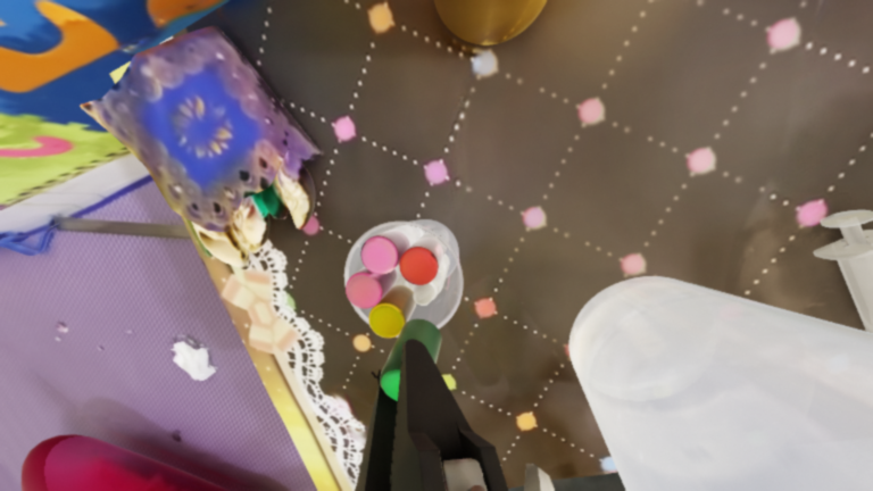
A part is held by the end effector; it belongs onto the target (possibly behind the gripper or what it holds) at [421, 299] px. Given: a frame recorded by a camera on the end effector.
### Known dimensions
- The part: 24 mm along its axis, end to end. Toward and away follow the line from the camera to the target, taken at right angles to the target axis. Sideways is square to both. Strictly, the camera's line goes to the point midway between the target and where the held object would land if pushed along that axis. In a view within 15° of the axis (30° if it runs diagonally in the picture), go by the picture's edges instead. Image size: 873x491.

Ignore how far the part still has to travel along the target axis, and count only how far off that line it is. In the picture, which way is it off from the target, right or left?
right
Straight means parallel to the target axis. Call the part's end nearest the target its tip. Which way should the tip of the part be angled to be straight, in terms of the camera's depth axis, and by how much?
Away from the camera, 12.2°
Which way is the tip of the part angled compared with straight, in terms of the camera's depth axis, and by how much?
Toward the camera, 12.2°
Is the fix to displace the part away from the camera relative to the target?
No
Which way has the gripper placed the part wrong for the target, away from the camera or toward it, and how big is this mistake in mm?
Away from the camera, 7 mm.
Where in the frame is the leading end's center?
(421, 335)
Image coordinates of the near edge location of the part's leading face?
(427, 320)
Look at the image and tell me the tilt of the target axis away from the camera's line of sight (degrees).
24.6°
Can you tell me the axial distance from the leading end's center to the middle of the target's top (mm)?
15 mm
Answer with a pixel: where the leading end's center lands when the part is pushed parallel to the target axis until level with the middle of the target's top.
(427, 318)
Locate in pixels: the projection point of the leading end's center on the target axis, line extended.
(414, 314)
